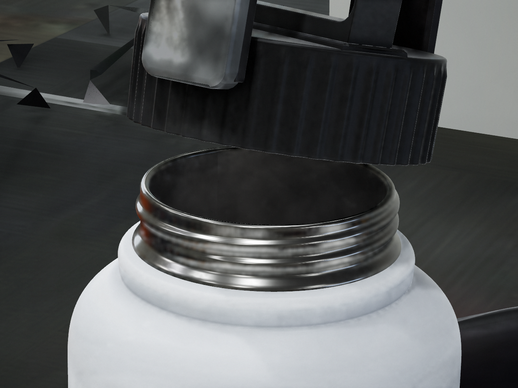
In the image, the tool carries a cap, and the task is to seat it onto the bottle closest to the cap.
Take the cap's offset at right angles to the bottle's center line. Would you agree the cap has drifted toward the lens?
Yes
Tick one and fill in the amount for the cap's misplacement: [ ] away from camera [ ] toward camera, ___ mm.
Toward camera, 1.6 mm
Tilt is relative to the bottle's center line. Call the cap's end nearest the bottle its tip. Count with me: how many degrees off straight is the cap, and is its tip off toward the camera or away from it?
12 degrees, toward the camera.
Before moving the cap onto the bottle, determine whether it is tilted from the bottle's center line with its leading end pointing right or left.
left
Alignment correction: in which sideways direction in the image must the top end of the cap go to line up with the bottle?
Left
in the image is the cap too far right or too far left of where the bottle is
too far right
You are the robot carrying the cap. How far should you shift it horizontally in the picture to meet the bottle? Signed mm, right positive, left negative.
-2.2 mm
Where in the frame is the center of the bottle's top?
[267, 182]
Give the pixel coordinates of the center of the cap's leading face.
[278, 138]
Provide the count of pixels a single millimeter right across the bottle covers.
4.4
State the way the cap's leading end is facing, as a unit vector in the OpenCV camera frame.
[-0.15, 0.98, 0.13]
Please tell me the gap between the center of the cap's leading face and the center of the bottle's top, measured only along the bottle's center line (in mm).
10.9
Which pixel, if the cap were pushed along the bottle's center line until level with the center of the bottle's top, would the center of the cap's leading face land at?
[277, 184]
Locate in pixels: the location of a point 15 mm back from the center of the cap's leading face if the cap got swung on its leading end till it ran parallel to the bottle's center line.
[280, 73]
